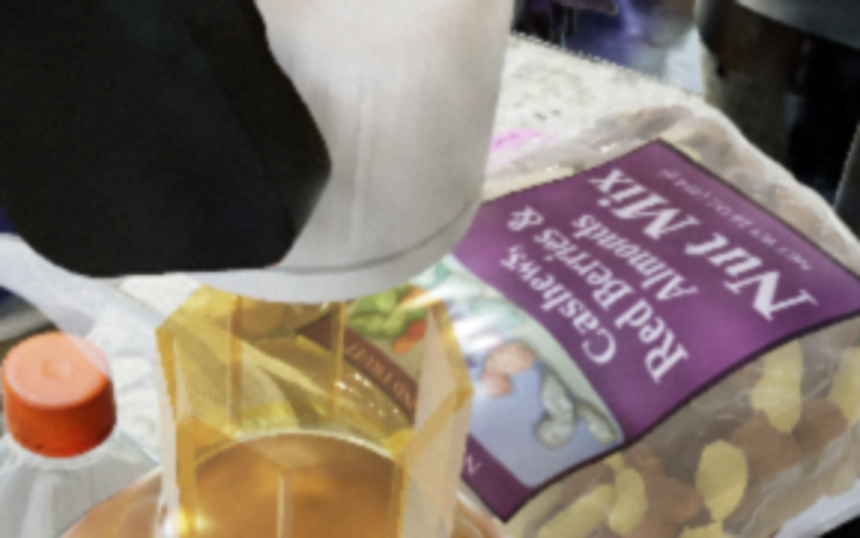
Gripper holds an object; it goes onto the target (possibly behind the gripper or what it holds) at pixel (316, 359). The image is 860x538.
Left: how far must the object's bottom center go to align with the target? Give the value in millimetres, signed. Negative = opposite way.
-2.9
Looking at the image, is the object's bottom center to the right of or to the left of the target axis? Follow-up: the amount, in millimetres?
left, 2.9 mm
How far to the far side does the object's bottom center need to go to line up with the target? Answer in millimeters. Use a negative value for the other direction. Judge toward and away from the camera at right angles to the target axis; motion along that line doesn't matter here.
-8.5
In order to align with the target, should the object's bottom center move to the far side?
no
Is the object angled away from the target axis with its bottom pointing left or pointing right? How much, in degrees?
left, 1°
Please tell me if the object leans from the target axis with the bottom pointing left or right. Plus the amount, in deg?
left, 1°
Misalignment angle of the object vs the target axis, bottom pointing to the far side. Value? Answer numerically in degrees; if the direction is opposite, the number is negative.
3
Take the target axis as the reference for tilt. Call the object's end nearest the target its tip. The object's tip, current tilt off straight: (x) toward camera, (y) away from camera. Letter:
y
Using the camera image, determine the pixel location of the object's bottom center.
(288, 152)
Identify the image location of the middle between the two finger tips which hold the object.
(316, 105)
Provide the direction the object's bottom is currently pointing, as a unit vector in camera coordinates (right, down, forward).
[-0.20, 0.54, 0.82]
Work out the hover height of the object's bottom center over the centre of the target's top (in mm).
13.7 mm
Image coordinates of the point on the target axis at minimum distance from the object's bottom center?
(323, 232)
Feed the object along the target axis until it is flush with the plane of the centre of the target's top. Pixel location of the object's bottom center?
(283, 280)
